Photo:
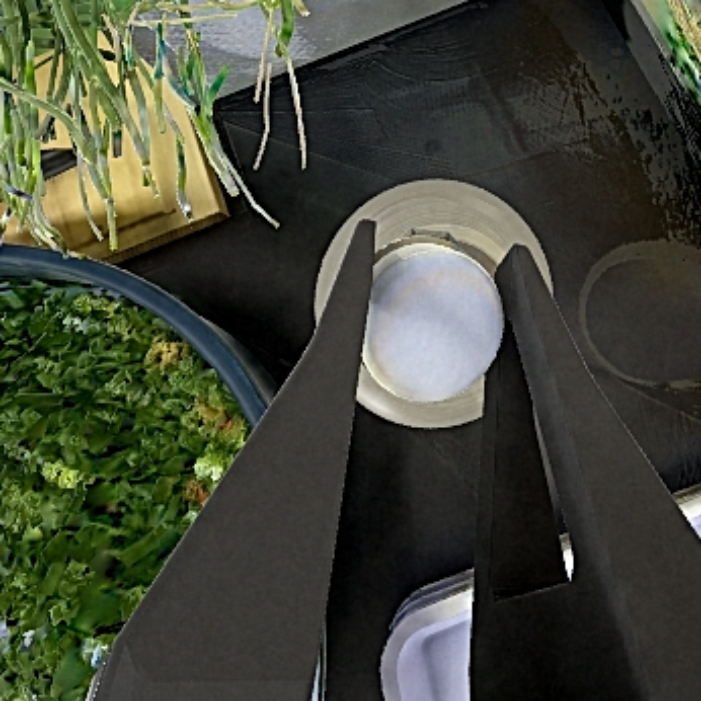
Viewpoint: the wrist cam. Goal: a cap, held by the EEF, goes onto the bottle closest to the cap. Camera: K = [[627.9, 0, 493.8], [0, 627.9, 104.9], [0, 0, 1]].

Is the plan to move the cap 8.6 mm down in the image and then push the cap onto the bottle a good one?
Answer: Not yet. That move goes the wrong way. Tilt the cap's rear end 12.6° left and 11.2° up in the image, pivoting on its bottom. Move the cap 8.6 mm up in the image. Then slide it straight on.
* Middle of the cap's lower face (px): (419, 309)
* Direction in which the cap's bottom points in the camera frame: [-0.27, 0.14, 0.95]
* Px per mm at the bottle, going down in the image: 4.0
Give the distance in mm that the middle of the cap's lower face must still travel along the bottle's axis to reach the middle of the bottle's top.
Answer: Unclear when looking along the axis: roughly 4 to 22 mm. A side view would settle it.
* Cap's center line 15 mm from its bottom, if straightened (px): (415, 306)
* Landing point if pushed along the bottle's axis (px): (423, 311)
